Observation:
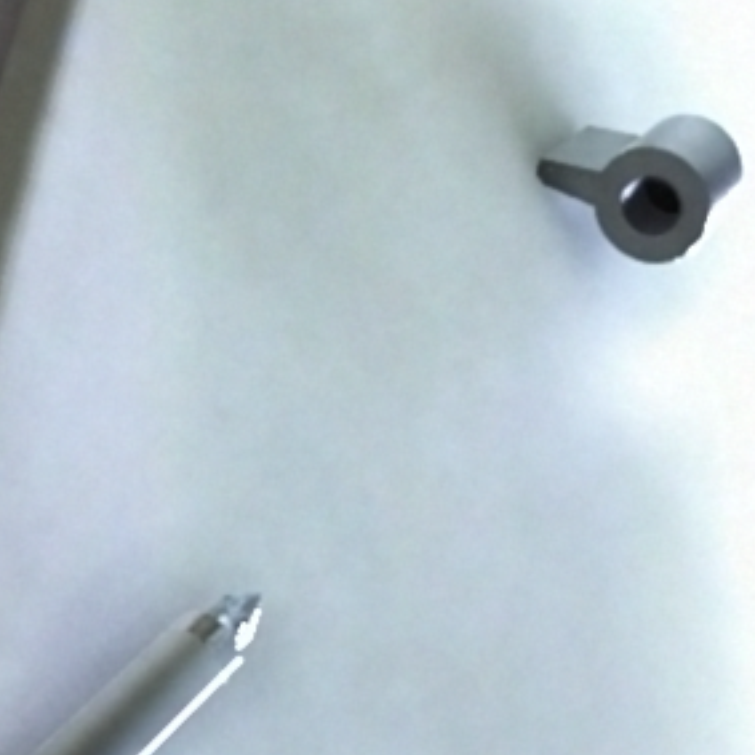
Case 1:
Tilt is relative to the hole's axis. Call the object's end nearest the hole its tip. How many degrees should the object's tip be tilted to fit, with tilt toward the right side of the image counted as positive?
-4°

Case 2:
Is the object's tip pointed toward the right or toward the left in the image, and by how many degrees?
Toward the right, 4°

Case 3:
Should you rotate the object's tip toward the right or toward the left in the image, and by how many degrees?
Toward the left, 4°

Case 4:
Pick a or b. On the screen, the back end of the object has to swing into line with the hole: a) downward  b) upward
b

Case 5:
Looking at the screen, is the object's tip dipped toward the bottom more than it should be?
No

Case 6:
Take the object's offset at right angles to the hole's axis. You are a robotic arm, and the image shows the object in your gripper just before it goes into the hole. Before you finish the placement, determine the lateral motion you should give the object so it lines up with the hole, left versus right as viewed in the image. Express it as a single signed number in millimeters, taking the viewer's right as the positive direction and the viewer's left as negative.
+4.6 mm

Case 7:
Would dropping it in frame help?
No

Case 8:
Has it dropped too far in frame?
Yes

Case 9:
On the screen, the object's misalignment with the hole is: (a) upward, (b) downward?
(b) downward
